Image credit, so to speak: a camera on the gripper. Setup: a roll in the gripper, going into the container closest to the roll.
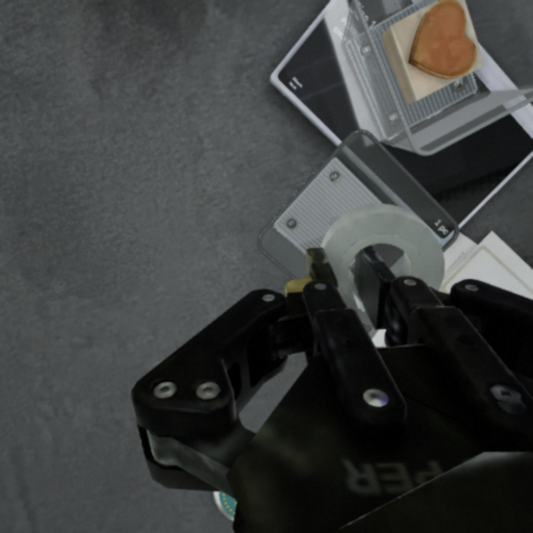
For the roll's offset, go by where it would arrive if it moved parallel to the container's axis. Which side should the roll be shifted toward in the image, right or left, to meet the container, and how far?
Right, 9 mm

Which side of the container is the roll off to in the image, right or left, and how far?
Left, 9 mm

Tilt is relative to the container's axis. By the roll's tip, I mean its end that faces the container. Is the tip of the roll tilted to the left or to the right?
The tip is tilted to the right.

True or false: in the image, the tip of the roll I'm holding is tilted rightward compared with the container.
True

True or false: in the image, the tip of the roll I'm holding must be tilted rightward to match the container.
False

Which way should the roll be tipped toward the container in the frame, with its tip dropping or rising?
dropping
